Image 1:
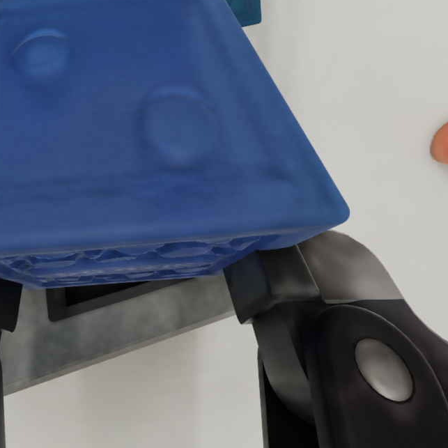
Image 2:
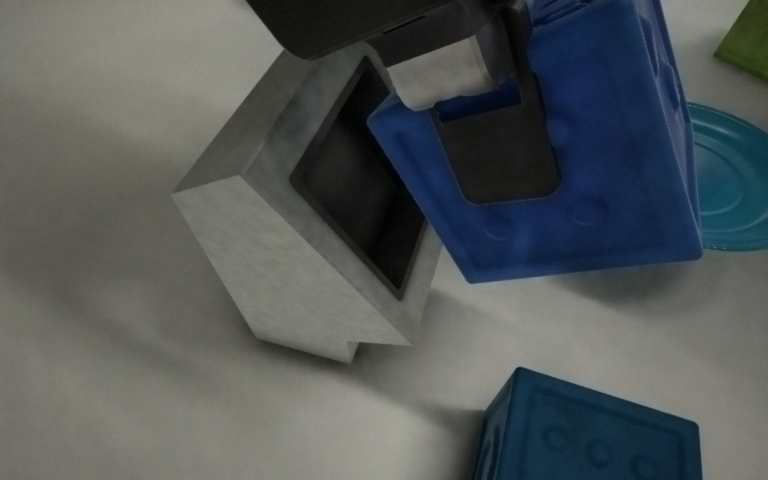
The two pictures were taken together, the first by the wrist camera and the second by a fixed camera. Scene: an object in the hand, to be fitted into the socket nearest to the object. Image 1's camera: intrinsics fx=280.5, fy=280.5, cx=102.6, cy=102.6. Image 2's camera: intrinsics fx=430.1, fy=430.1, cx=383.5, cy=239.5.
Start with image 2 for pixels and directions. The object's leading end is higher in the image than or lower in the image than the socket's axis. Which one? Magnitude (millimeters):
higher, 2.5 mm
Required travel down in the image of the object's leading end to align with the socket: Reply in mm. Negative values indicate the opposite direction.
2.5
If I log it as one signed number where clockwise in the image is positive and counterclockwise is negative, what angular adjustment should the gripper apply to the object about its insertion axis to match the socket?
-10.9°
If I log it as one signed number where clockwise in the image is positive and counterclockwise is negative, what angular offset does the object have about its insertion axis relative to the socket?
10.9°
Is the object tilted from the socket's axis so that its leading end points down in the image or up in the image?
down
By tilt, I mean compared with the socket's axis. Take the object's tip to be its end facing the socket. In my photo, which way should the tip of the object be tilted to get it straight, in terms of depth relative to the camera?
Toward the camera
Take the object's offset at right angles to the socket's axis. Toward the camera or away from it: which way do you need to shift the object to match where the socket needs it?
Away
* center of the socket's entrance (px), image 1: (113, 209)
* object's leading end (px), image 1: (116, 184)
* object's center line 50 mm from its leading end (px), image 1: (103, 78)
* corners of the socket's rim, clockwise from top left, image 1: (40, 169), (152, 139), (210, 261), (56, 312)
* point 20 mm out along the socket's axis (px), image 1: (109, 186)
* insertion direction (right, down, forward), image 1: [0.10, 0.68, 0.72]
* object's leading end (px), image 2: (453, 156)
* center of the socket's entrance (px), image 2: (383, 179)
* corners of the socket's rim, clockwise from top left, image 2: (366, 63), (438, 179), (400, 292), (298, 181)
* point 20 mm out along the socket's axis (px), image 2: (435, 169)
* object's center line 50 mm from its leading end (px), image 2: (652, 92)
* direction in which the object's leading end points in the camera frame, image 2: [-0.75, 0.15, 0.65]
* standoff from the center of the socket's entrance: 28.9 mm
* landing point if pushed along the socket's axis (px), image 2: (374, 174)
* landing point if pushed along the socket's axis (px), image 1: (121, 219)
